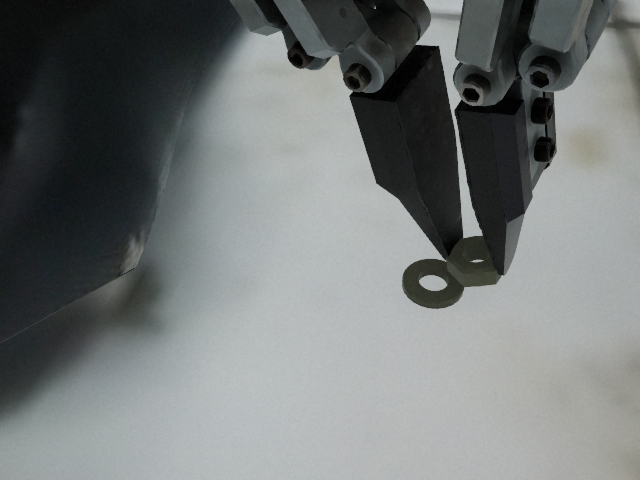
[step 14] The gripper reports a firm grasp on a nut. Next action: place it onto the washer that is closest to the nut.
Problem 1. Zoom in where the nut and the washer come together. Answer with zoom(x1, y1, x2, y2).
zoom(340, 160, 600, 420)
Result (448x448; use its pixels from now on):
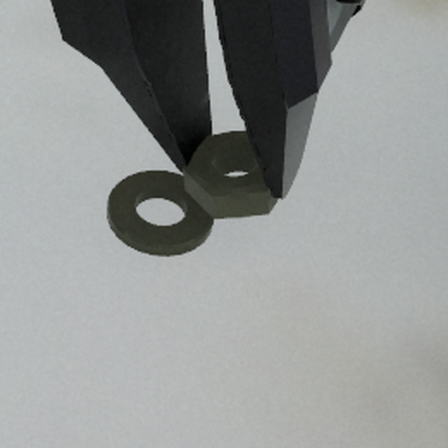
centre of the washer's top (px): (160, 206)
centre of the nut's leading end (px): (238, 188)
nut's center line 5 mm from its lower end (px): (235, 165)
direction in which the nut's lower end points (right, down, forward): [0.23, 0.75, 0.63]
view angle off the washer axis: 43°
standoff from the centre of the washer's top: 0.76 cm
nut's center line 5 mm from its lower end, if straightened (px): (242, 166)
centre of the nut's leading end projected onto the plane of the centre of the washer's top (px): (231, 221)
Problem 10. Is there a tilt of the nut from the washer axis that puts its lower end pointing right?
yes
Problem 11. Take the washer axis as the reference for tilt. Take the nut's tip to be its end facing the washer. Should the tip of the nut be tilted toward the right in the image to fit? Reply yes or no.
no
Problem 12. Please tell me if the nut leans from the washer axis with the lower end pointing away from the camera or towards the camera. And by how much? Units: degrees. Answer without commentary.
towards, 1°
